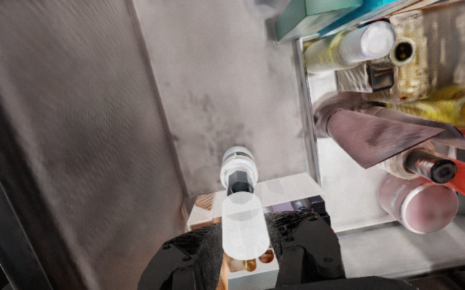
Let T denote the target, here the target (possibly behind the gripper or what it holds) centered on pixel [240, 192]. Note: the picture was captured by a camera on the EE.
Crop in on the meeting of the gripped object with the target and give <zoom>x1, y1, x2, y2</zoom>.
<zoom>200, 130, 320, 250</zoom>
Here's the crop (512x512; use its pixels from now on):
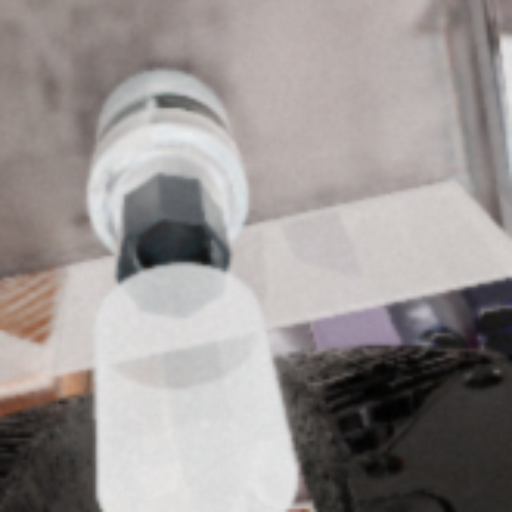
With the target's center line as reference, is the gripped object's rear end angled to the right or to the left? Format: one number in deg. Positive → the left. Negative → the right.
-2
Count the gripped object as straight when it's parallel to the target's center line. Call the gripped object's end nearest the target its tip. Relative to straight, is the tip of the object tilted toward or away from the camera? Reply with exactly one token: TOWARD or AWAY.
TOWARD
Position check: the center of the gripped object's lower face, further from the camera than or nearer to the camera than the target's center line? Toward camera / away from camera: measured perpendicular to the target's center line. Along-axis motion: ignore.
Nearer
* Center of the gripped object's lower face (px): (178, 328)
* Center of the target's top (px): (172, 266)
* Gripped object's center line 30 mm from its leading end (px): (194, 462)
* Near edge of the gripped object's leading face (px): (174, 263)
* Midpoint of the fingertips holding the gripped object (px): (190, 400)
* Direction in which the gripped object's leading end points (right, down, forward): [-0.05, -0.48, 0.87]
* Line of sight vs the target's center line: 26°
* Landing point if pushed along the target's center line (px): (172, 247)
